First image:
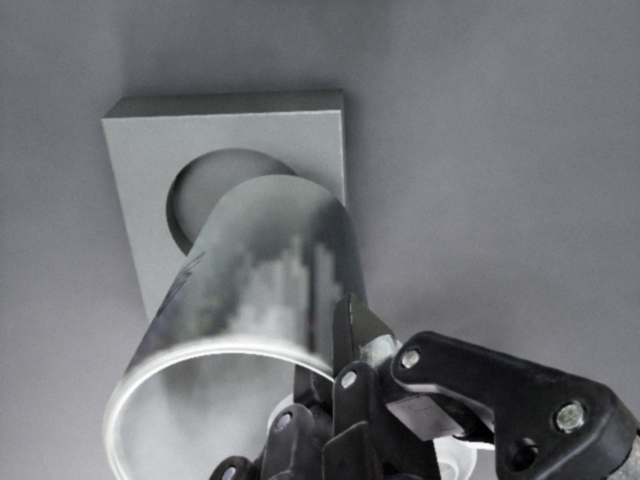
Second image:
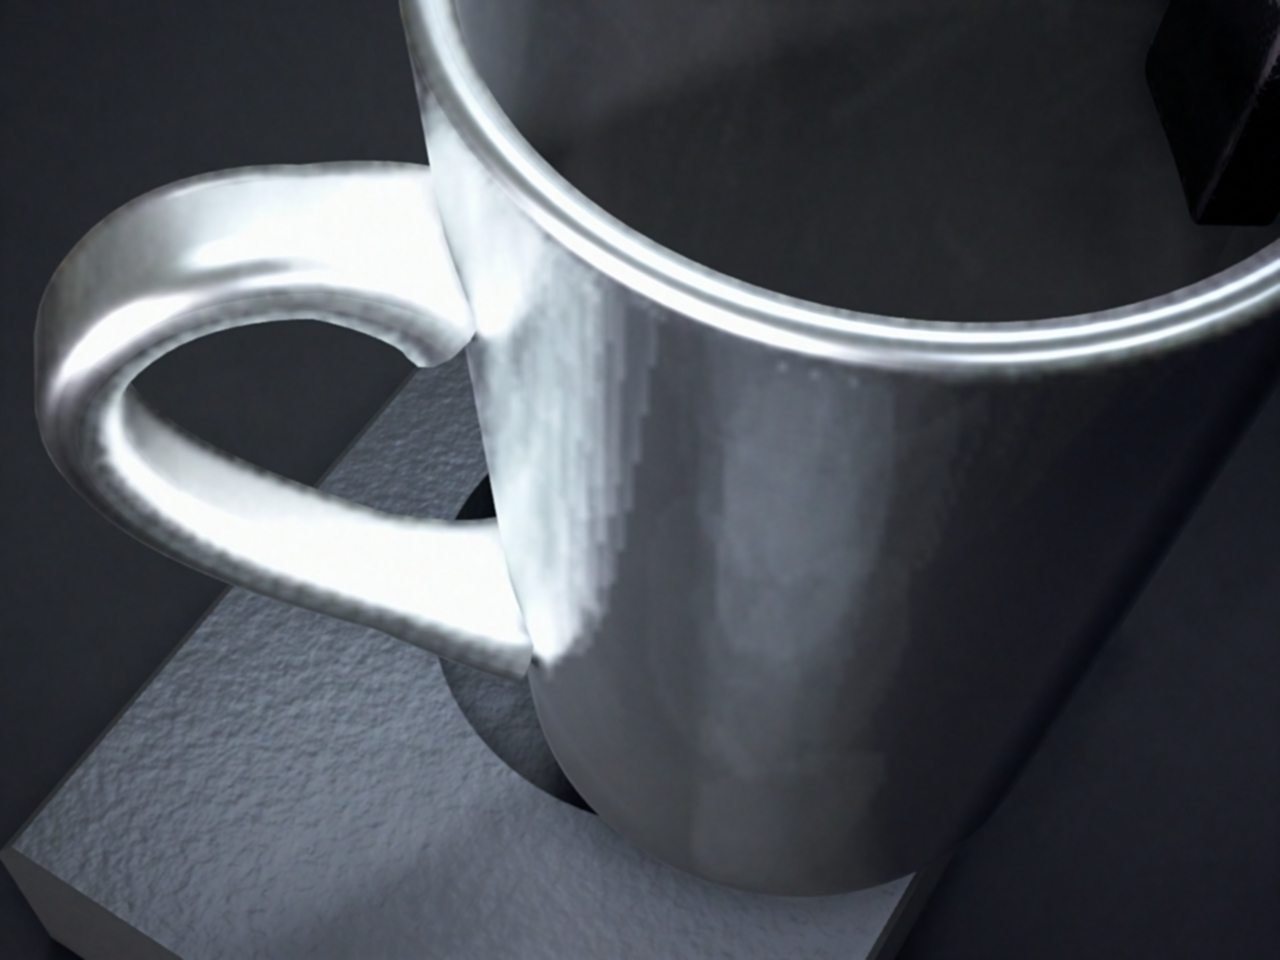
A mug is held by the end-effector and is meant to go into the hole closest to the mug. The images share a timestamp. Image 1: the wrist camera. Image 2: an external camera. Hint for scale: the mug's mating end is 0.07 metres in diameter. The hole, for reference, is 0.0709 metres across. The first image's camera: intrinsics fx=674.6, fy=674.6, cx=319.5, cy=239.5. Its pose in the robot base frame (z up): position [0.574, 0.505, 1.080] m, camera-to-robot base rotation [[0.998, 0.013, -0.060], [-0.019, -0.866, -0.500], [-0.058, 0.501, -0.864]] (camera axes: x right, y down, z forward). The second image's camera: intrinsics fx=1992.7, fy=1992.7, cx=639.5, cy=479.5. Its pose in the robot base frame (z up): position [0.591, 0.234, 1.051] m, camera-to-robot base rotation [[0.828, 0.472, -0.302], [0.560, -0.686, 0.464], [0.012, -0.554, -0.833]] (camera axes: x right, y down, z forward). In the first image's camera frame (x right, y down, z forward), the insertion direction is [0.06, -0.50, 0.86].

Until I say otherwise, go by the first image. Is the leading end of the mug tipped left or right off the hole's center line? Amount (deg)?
1° left
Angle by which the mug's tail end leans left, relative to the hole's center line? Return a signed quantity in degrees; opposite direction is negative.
-1
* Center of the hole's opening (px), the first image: (241, 219)
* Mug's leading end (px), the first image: (281, 241)
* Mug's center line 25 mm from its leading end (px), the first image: (276, 271)
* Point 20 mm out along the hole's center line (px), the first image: (234, 240)
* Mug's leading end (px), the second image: (784, 660)
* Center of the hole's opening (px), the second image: (681, 598)
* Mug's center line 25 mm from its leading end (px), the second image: (803, 565)
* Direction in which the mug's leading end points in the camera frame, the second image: [-0.03, 0.54, 0.84]
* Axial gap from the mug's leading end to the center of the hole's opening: 10.6 mm
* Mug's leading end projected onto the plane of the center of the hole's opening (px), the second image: (779, 696)
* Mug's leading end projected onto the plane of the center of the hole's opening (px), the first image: (284, 229)
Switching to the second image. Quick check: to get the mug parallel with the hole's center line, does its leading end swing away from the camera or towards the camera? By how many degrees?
1° towards
